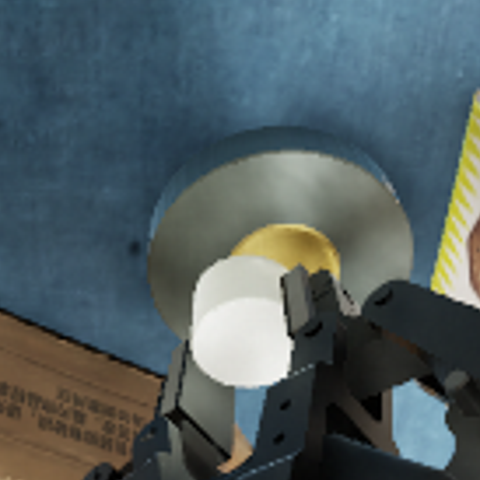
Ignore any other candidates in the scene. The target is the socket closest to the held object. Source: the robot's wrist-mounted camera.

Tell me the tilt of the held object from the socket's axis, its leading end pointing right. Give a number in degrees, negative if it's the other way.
0
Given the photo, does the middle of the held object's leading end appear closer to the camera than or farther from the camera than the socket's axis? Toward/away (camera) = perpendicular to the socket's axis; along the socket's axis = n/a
Closer
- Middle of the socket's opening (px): (283, 273)
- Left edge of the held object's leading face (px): (195, 302)
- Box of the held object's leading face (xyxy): [194, 253, 296, 333]
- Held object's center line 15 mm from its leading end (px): (249, 327)
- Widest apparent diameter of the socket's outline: 106 px
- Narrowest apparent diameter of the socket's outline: 85 px
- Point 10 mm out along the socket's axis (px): (286, 291)
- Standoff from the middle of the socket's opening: 14 mm
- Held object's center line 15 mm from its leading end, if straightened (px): (249, 326)
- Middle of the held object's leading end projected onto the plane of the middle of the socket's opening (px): (242, 269)
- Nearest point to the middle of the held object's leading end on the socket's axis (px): (288, 299)
